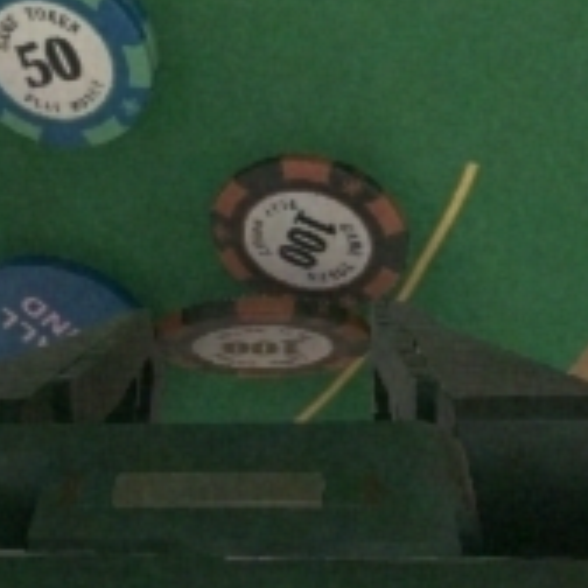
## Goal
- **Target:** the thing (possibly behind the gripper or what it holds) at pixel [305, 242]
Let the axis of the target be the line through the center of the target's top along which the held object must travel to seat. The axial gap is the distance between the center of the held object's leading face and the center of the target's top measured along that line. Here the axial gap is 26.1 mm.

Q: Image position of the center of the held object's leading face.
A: [261, 331]
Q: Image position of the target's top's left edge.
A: [209, 214]
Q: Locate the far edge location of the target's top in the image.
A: [285, 309]
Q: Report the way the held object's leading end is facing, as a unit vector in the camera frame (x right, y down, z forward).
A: [0.03, -0.93, 0.37]
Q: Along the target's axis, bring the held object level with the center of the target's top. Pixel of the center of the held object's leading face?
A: [290, 240]
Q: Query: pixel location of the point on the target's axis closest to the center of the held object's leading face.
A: [278, 334]
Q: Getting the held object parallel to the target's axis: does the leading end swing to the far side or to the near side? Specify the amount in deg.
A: 24 degrees to the far side
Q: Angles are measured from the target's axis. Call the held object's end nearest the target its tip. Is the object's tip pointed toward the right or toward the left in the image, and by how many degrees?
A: Toward the left, 17°
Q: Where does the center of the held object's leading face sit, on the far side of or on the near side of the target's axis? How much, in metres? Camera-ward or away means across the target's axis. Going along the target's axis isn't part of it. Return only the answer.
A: 0.001 m to the far side
